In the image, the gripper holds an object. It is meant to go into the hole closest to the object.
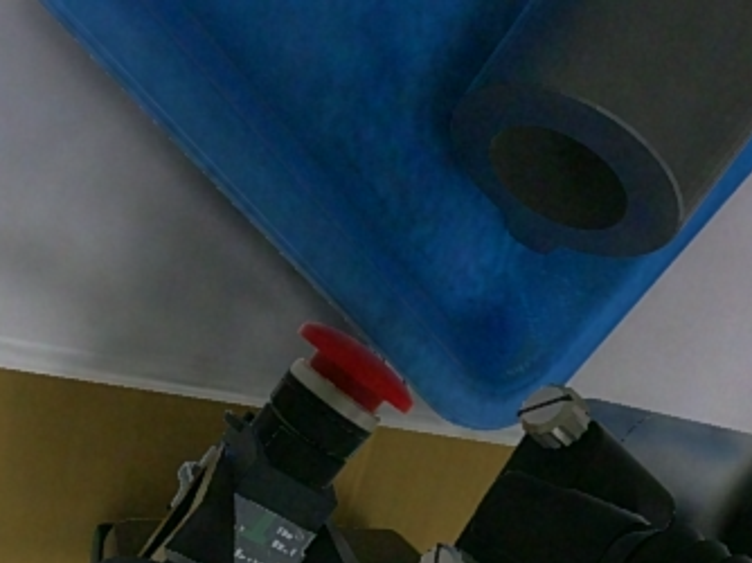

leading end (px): [369, 350]
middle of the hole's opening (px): [554, 181]
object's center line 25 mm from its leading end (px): [315, 420]
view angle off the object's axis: 88.5°
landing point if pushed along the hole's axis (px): [518, 144]
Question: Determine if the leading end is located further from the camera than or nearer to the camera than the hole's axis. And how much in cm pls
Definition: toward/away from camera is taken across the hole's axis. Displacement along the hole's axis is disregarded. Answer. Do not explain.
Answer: 0.55 cm nearer
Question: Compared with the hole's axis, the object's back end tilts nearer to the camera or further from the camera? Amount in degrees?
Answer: 4.9° further
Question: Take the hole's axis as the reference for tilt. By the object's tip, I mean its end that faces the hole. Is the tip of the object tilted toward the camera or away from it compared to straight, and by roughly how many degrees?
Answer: Toward the camera, 4.9°
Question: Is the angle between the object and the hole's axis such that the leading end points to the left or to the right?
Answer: right
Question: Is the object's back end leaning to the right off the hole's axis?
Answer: no
